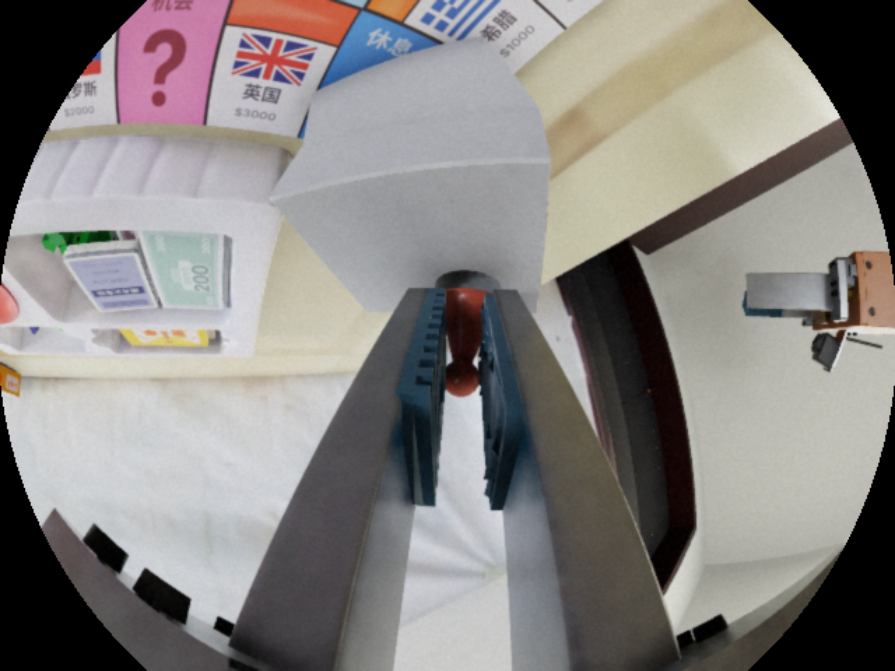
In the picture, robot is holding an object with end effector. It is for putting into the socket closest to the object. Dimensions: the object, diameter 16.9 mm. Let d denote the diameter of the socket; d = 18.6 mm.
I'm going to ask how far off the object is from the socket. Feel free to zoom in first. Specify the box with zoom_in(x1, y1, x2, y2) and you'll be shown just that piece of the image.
zoom_in(300, 190, 550, 440)
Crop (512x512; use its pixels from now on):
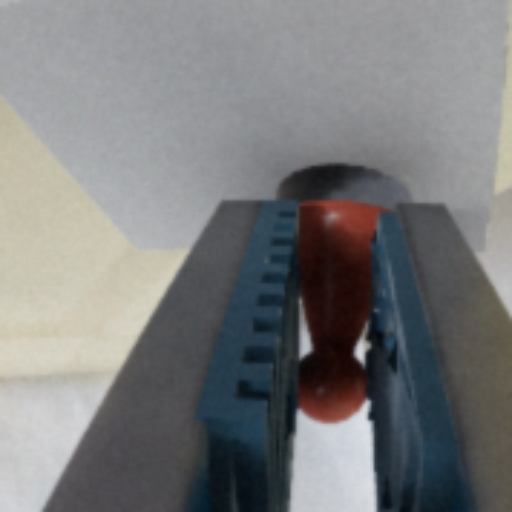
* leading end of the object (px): (345, 219)
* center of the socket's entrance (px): (344, 203)
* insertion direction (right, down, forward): [0.11, -0.92, 0.38]
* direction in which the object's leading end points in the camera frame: [0.10, -0.98, 0.15]
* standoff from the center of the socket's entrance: 3.7 mm
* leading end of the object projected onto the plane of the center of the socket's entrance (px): (347, 195)
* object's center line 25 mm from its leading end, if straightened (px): (327, 408)
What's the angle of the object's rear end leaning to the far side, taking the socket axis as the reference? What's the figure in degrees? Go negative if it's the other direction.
13.4
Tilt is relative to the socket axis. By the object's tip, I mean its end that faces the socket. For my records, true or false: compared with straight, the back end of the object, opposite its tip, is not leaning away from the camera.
False
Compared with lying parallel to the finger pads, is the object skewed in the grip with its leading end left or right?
right
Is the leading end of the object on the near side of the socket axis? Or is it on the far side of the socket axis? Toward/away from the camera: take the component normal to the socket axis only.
near side
